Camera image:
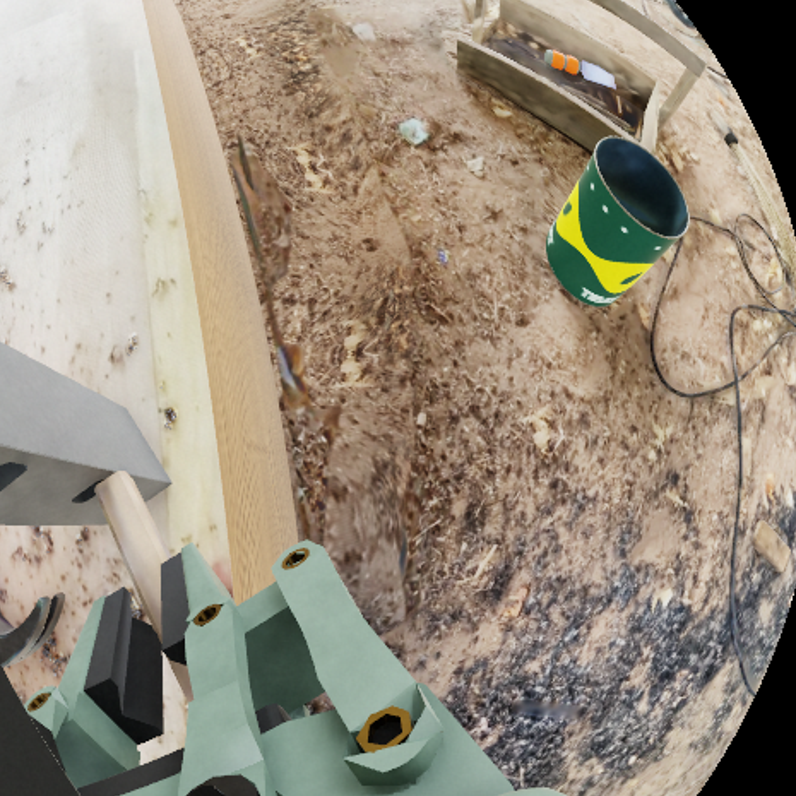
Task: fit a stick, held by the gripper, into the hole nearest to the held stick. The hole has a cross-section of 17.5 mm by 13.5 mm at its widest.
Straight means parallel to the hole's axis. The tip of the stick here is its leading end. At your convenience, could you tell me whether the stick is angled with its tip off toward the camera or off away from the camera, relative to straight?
Away

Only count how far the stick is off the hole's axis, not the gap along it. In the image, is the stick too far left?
No

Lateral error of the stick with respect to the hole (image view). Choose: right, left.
Right

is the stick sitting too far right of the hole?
yes

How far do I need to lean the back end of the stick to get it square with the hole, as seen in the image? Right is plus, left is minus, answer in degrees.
5°

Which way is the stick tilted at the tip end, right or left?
Right

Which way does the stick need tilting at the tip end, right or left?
Left

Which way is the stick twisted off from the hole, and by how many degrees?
Clockwise, 9°

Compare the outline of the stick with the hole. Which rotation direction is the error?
Clockwise
